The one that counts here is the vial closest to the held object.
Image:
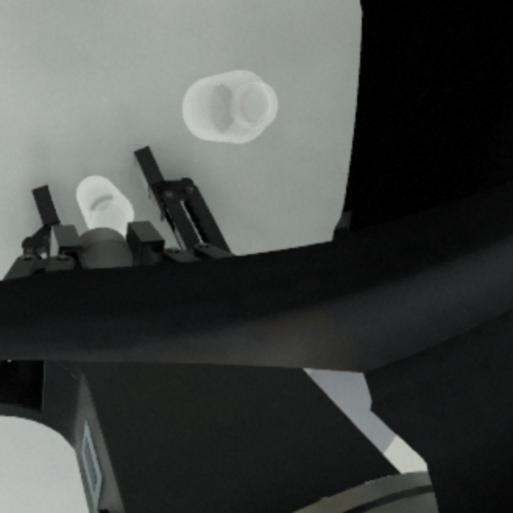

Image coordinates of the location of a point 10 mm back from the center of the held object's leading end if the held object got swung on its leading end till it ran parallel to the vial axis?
(101, 258)

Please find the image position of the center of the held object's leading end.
(98, 251)

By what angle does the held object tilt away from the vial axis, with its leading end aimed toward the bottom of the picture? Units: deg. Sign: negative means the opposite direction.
-13

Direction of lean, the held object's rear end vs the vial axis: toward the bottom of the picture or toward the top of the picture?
down

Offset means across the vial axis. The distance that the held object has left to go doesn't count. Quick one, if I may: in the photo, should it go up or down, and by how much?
Up, 6 mm

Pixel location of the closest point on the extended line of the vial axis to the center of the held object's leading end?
(122, 235)

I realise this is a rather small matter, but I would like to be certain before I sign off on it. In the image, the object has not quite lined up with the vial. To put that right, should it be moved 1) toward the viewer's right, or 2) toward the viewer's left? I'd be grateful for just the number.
1

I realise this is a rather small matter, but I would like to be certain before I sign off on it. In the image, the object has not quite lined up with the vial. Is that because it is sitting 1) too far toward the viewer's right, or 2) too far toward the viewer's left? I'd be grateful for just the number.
2

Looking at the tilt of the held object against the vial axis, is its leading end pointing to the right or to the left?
left

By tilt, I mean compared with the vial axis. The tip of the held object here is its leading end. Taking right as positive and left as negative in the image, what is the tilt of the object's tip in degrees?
-6°

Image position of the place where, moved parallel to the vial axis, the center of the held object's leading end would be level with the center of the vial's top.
(92, 236)

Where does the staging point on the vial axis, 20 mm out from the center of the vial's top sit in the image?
(119, 231)
